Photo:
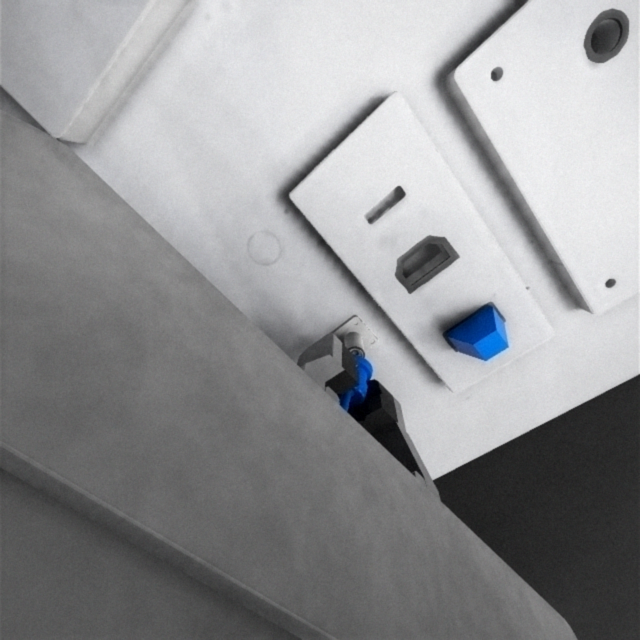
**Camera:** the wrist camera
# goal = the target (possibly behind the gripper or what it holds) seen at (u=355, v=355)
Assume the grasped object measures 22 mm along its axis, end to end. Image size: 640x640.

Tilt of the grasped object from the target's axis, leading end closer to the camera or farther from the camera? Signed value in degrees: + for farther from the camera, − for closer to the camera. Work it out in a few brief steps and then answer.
Leading end at x=355, y=366
20 mm back along its center line: x=343, y=406
If it were straight, that would be at x=358, y=397
The difference has a component of 11.0 px farther from the camera
At about 2.33 px/mm, that's 11.0 / 2.33 = 4.7 mm
Its rear end leans asin(4.7 / 20) = 14° that way, so its leading end points closer to the camera
Final answer: -14
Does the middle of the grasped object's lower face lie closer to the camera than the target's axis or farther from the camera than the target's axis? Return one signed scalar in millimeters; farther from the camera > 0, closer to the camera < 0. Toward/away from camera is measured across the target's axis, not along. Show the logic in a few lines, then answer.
Leading end at x=355, y=366, target at x=355, y=355
Gap along the axis ≈ 6.3 mm
Pushed straight on, it lands at x=354, y=358
Its miss has a component of 3.0 px farther from the camera
Scale that way ≈ 2.06 px/mm
Offset = 3.0 / 2.06 = 1.5 mm
Final answer: 1.5
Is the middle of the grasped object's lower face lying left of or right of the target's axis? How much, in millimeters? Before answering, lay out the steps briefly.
Leading end at x=355, y=366, target at x=355, y=355
Gap along the axis ≈ 6.3 mm
Pushed straight on, it lands at x=354, y=358
Its miss has a component of 1.1 px left
Scale that way ≈ 2.37 px/mm
Offset = 1.1 / 2.37 = 0.5 mm
Final answer: left, 0.5 mm
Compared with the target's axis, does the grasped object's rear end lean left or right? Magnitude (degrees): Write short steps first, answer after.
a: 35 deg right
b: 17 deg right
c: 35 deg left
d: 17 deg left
Leading end at x=355, y=366
20 mm back along its center line: x=343, y=406
If it were straight, that would be at x=358, y=397
The difference has a component of 16.3 px left
At about 2.84 px/mm, that's 16.3 / 2.84 = 5.7 mm
Its rear end leans asin(5.7 / 20) = 17° that way, so its leading end points right
Final answer: d
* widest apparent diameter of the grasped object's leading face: 36 px
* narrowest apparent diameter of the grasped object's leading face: 24 px
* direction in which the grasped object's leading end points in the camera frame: [0.30, -0.61, 0.74]
